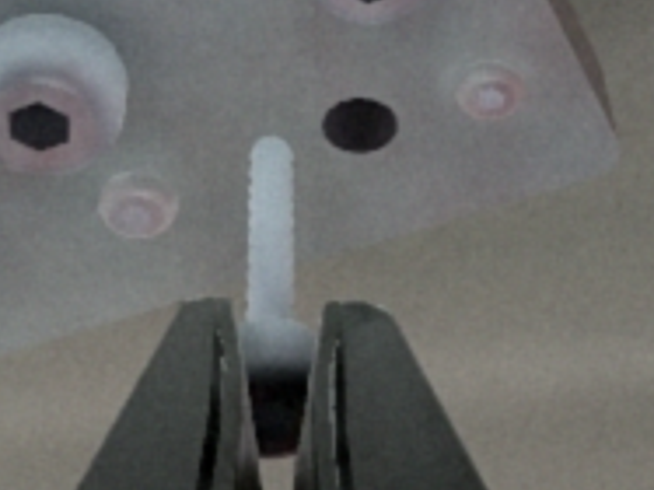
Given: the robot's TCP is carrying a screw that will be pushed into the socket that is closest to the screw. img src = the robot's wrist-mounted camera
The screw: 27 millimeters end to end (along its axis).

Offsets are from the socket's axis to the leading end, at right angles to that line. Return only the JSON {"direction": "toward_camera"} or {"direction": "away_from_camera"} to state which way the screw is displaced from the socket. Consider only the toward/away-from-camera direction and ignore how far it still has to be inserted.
{"direction": "toward_camera"}

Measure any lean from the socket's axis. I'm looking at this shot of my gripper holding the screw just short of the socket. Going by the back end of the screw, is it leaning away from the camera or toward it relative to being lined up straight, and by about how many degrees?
Toward the camera, 8.6°

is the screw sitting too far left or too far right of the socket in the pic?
too far left

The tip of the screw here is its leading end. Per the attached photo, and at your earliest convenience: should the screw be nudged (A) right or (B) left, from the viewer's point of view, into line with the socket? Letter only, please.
A
